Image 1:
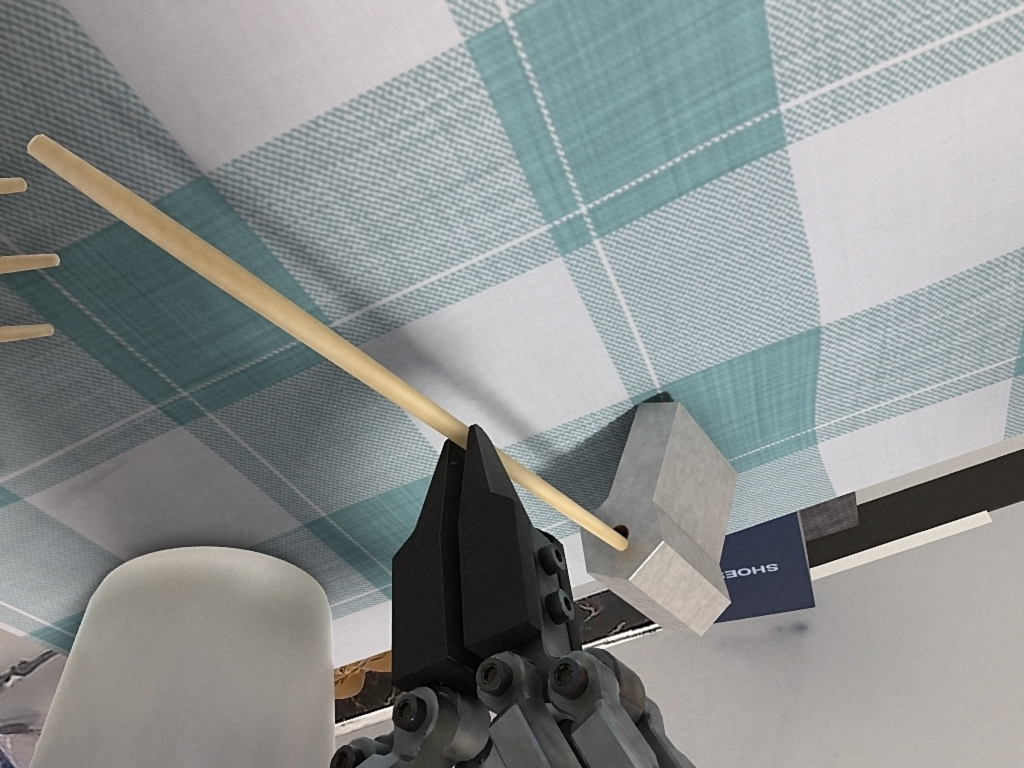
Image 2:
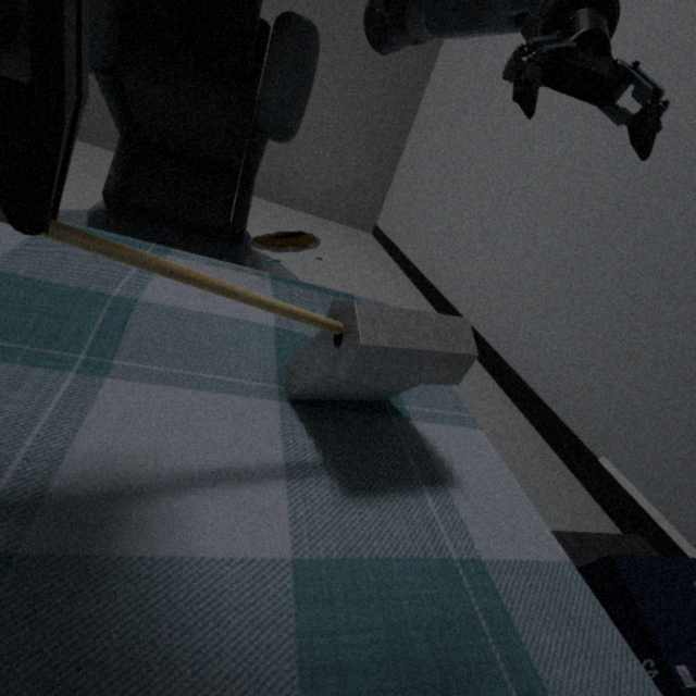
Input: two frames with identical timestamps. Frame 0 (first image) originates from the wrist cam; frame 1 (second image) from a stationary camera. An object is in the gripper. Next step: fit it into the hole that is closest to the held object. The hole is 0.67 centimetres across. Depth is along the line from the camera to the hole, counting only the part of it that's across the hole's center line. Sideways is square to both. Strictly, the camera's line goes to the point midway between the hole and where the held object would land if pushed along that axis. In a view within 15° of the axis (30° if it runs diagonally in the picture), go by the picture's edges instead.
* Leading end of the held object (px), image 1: x=621, y=544
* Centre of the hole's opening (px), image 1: x=619, y=534
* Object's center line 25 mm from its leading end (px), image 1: x=592, y=524
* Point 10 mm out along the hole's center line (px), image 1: x=605, y=523
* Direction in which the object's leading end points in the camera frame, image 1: [0.50, 0.44, 0.75]
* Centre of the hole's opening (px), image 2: x=337, y=338
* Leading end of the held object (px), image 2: x=340, y=329
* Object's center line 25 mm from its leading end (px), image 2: x=282, y=309
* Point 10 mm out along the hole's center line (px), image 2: x=315, y=336
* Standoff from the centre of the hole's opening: 0.4 mm
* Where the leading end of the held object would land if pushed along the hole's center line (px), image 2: x=341, y=329
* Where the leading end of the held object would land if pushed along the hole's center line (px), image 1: x=622, y=544
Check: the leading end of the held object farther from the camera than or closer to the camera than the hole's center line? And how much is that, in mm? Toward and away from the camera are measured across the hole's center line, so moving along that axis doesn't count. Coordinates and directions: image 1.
3.7 mm closer
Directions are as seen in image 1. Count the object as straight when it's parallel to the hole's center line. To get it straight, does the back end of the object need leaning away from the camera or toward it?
Away from the camera
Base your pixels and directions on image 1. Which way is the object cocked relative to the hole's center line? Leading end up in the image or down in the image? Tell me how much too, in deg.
2.3 degrees up
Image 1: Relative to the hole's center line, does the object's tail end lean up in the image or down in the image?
Down
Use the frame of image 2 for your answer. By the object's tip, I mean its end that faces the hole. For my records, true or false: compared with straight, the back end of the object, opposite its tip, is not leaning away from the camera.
True
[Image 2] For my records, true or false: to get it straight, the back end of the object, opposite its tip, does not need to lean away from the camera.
False
